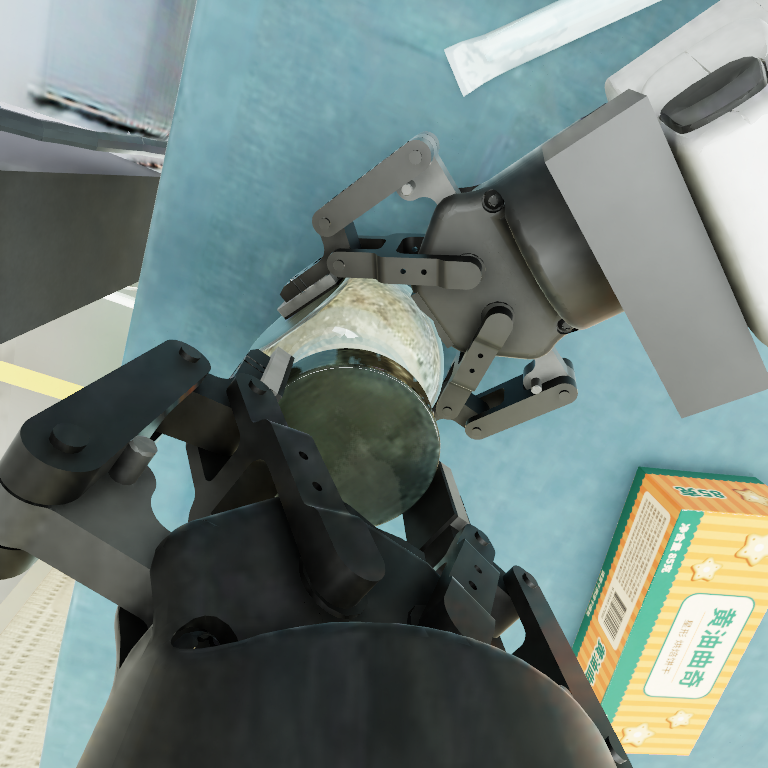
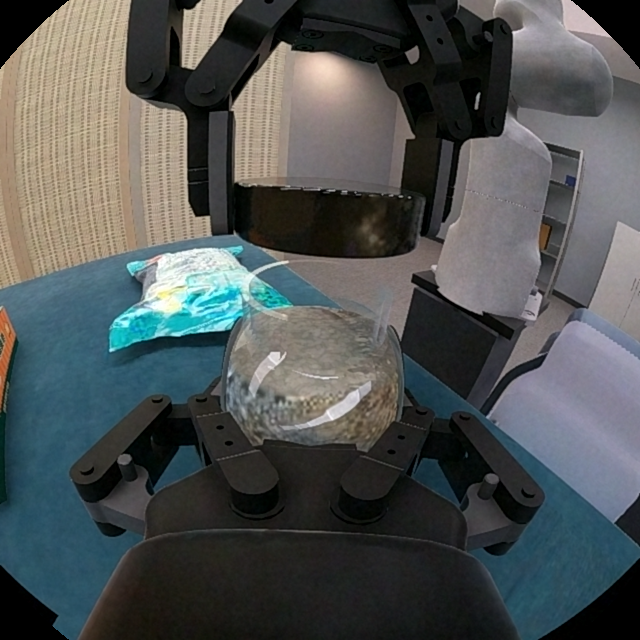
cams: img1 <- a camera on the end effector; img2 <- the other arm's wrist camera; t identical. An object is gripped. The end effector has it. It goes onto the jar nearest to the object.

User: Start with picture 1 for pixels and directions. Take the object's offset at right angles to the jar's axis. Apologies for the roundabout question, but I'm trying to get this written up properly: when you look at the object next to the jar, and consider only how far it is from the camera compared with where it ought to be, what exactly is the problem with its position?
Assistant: It's too close to the camera
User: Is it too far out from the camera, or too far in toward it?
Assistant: Too far in toward the camera, 3 mm.
